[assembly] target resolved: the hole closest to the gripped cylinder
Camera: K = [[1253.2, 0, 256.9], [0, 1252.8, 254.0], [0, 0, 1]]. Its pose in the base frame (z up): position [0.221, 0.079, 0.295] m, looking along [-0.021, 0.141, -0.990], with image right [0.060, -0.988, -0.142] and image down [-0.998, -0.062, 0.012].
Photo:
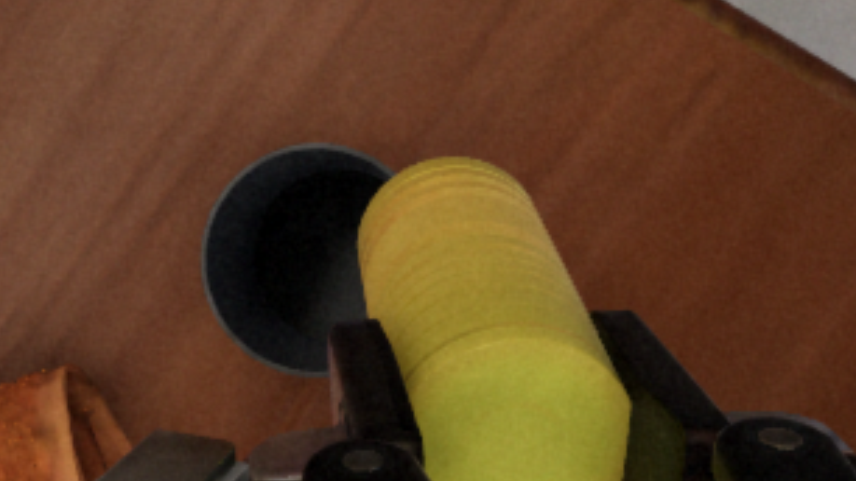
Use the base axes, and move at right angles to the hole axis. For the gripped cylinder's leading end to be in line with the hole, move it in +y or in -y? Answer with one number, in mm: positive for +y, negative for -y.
23.9
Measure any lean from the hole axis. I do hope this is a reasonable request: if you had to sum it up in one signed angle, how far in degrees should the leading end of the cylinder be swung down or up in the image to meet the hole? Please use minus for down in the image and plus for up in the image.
-25°
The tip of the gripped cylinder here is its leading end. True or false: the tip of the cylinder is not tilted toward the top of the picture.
False
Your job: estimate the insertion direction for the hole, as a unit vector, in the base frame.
[0.00, 0.00, -1.00]
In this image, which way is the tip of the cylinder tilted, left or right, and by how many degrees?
Left, 7 degrees
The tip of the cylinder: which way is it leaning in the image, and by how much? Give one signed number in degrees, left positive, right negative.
7°
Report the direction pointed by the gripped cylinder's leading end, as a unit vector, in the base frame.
[0.41, 0.15, -0.90]
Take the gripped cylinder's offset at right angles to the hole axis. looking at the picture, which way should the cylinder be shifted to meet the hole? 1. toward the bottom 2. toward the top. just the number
1
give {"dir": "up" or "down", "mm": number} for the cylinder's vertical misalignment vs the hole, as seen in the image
{"dir": "up", "mm": 3.7}
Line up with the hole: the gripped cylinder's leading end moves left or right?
left
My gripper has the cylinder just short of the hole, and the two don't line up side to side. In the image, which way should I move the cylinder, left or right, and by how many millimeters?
Left, 24.2 mm
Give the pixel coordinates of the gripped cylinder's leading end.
[447, 240]
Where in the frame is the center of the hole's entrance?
[315, 260]
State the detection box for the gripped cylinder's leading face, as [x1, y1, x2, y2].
[357, 156, 538, 320]
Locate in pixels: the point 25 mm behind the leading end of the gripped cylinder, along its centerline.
[471, 312]
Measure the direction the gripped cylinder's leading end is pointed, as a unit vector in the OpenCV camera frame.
[0.00, -0.43, 0.90]
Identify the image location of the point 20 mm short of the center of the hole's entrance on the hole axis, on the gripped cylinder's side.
[304, 262]
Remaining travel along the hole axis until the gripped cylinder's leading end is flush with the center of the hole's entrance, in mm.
Hard to tell from nearly end-on: probably 19 to 43 mm. A side view would settle it.
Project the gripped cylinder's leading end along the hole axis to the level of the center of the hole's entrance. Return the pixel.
[446, 240]
